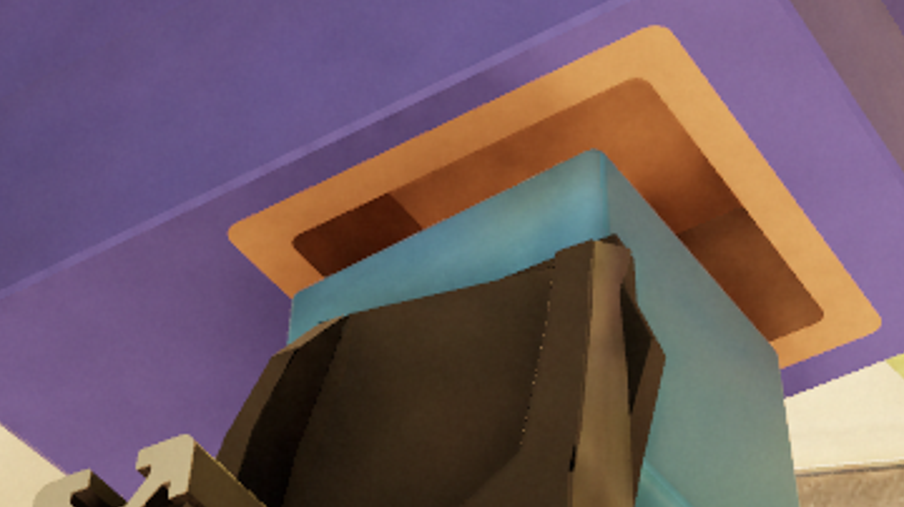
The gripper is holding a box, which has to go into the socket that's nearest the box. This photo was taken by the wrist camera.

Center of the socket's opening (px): [564, 279]
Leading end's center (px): [539, 321]
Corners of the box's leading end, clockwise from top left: [284, 289], [598, 138], [782, 351], [490, 474]
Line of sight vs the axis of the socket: 47.1°
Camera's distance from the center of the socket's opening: 16.8 cm
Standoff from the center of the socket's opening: 4.8 mm
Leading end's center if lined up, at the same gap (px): [566, 321]
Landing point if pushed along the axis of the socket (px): [538, 279]
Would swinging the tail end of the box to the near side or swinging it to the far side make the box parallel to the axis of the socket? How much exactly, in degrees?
Far side, 0.1°
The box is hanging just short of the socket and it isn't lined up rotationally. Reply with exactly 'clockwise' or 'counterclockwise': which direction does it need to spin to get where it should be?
clockwise
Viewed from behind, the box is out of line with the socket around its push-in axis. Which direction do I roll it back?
Clockwise
